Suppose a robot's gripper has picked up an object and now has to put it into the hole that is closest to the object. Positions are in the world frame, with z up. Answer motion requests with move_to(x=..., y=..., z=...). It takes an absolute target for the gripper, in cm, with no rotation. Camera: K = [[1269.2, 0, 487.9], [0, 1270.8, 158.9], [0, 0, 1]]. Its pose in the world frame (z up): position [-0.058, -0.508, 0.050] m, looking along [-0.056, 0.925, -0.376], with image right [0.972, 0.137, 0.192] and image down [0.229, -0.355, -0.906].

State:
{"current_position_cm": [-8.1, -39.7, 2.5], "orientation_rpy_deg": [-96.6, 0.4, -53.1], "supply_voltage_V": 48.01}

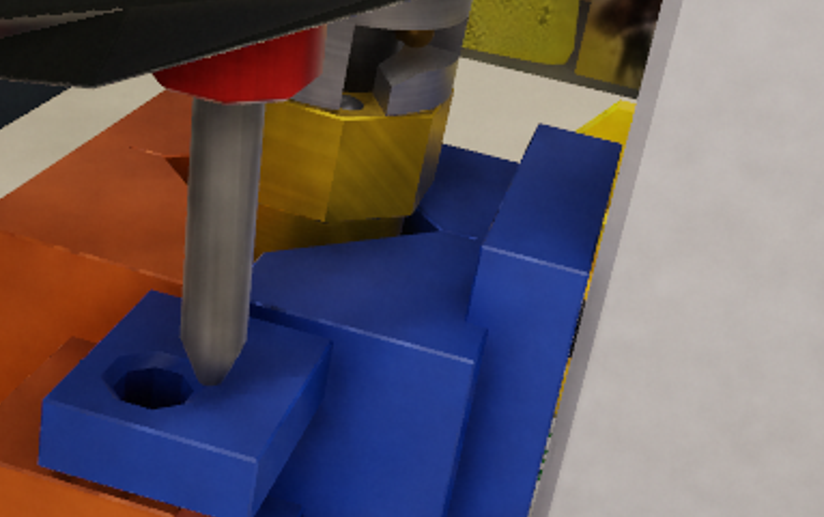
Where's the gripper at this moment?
[-8.1, -39.7, 2.5]
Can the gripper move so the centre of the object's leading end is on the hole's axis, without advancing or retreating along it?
move_to(x=-8.7, y=-39.7, z=2.5)
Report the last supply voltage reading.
48.01 V
